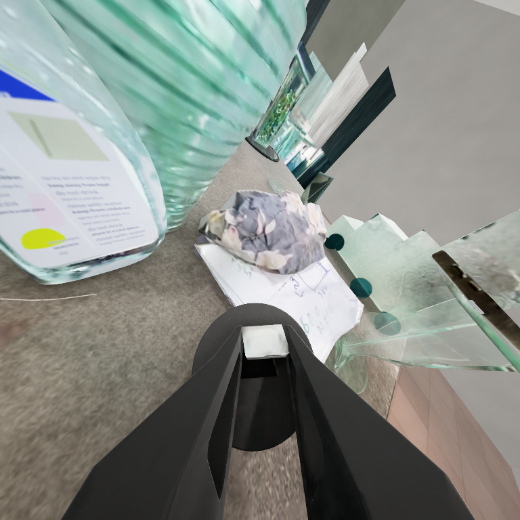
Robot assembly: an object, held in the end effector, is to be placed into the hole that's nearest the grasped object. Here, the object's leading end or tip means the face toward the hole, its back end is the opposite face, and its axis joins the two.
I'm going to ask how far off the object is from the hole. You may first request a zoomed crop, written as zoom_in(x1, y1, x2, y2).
zoom_in(190, 280, 320, 410)
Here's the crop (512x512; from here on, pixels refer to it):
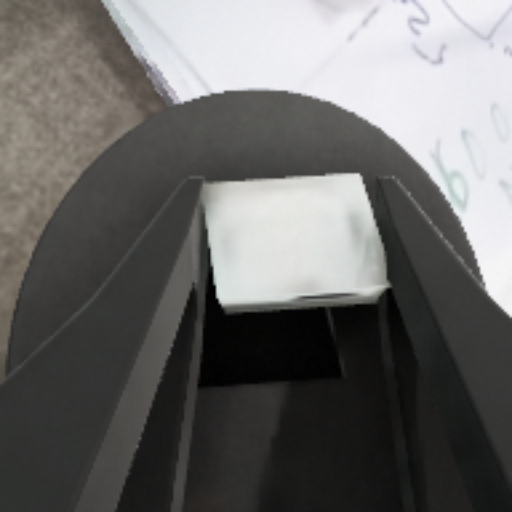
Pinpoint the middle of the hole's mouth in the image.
[249, 318]
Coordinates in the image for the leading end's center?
[292, 255]
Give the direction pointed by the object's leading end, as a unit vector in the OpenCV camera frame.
[0.01, 0.60, 0.80]
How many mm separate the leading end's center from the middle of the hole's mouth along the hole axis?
Hard to tell when looking along the axis: about 0 to 3 mm. A side view would settle it.
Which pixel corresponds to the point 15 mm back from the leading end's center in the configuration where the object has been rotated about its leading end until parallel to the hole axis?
[291, 237]
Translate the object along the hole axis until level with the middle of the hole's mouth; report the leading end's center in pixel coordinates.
[292, 256]
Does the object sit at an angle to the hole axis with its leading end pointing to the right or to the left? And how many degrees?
Left, 1 degree
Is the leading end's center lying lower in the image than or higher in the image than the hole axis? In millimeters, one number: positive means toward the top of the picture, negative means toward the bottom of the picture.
9.0
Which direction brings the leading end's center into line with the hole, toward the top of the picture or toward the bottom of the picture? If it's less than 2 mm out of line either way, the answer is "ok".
Down
